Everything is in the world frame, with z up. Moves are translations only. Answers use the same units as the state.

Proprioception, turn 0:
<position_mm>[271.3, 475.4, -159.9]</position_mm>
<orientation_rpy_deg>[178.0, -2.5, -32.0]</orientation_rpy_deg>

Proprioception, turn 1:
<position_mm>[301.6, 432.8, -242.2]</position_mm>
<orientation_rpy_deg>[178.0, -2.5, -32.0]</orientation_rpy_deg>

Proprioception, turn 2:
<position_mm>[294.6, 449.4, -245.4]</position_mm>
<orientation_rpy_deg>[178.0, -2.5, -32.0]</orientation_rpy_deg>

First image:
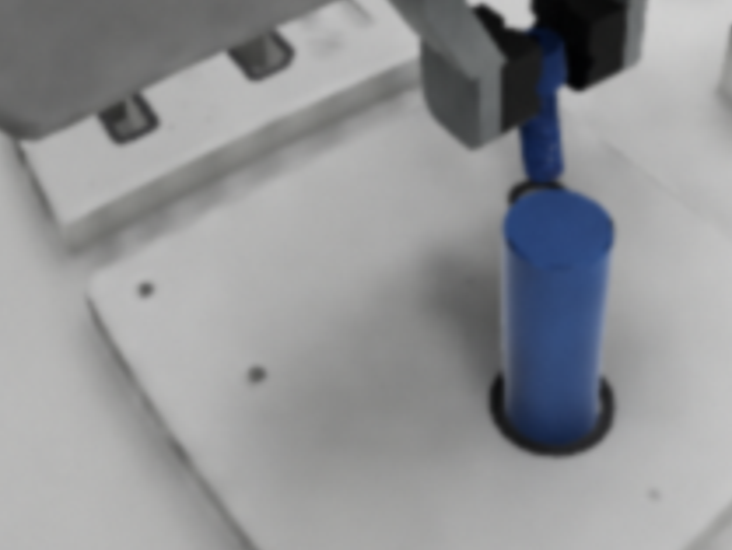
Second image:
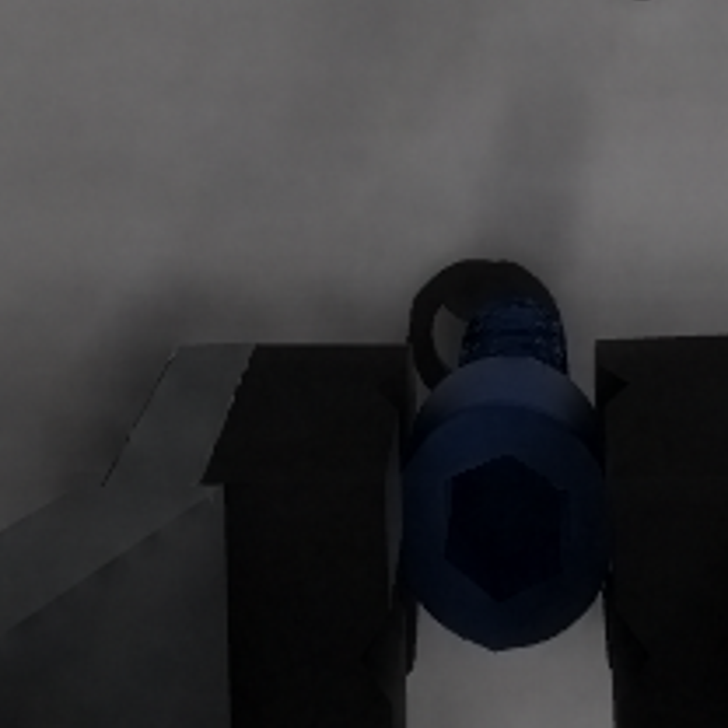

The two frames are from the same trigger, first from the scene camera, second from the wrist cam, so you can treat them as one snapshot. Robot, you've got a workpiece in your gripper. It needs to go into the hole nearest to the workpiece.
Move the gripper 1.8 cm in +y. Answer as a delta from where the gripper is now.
[0.0, 18.0, 0.0]
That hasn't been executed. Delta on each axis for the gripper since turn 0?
[23.3, -26.0, -85.5]
